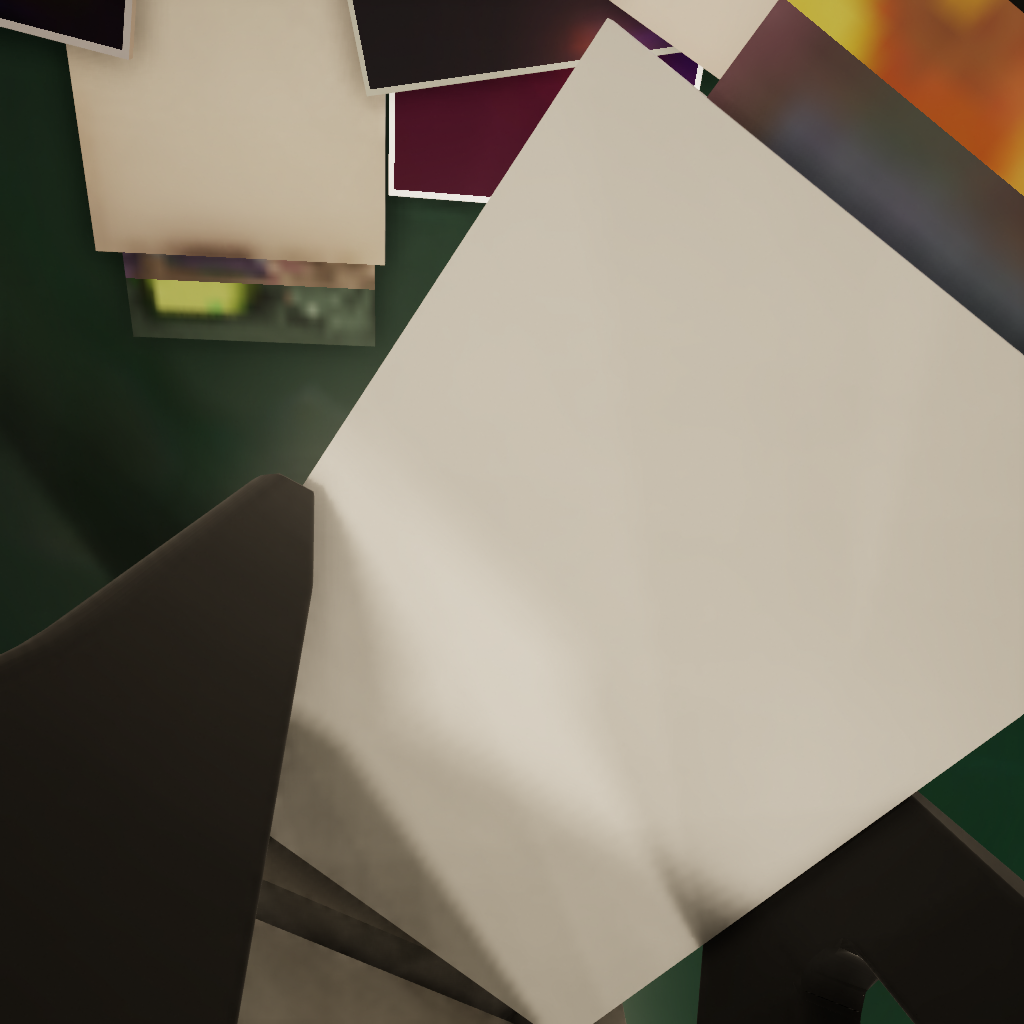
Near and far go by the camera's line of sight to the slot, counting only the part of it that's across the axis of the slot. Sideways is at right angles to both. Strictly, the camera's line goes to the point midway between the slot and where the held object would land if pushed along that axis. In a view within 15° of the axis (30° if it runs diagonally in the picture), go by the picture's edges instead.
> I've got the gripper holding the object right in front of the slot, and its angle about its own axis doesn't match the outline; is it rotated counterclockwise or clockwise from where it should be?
It's rotated 17° clockwise from where it should be.
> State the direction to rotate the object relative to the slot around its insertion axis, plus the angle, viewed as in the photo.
counterclockwise, 17°
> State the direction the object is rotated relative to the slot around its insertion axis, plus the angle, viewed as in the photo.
clockwise, 17°
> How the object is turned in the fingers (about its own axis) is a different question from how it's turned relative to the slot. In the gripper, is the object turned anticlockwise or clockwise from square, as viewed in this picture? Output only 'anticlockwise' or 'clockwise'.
clockwise
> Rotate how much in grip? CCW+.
+16°
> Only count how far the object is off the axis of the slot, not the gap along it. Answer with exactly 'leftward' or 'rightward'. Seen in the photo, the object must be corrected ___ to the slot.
rightward
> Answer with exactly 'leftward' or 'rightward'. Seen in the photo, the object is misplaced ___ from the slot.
leftward
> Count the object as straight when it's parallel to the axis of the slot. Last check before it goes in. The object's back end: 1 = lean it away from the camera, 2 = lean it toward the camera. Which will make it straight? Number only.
1
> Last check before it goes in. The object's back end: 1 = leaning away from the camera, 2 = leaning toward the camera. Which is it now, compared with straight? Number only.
2
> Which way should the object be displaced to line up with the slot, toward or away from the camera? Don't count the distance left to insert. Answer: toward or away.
away
